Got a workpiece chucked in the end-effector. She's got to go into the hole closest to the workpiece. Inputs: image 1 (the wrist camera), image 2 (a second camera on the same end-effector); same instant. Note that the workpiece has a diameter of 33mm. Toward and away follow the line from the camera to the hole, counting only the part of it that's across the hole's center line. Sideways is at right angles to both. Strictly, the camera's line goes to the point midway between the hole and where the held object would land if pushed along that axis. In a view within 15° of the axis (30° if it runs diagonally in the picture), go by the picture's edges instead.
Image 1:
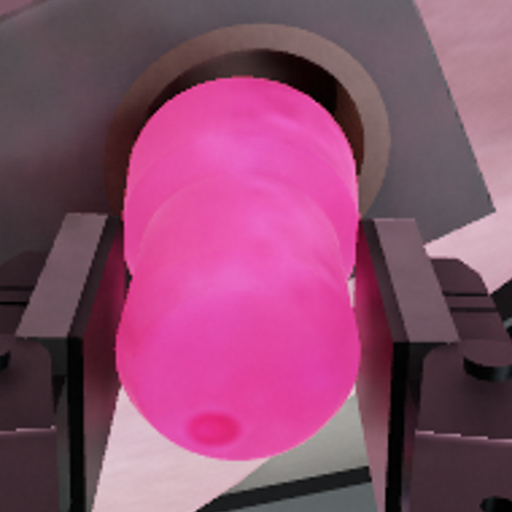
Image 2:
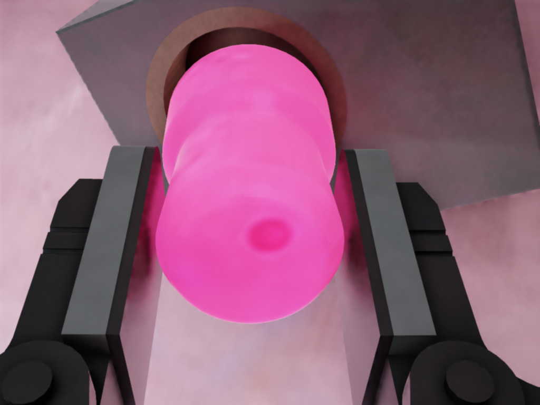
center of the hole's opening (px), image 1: (249, 158)
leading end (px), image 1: (242, 174)
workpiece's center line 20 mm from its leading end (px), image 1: (240, 246)
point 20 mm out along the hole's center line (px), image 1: (276, 227)
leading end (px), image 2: (249, 117)
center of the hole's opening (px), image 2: (244, 109)
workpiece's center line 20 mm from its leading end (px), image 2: (249, 166)
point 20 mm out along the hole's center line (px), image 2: (223, 154)
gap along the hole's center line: 4.1 mm
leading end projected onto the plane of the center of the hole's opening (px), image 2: (252, 109)
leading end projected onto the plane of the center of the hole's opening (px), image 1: (237, 160)
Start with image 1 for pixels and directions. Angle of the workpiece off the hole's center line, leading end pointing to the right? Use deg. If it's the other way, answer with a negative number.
10
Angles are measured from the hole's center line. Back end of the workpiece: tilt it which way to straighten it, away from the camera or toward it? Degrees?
Away from the camera, 4°
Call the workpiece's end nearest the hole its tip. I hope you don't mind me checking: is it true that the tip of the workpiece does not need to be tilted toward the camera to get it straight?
No
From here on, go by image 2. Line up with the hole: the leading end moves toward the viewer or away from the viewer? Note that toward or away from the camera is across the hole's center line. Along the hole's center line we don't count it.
away
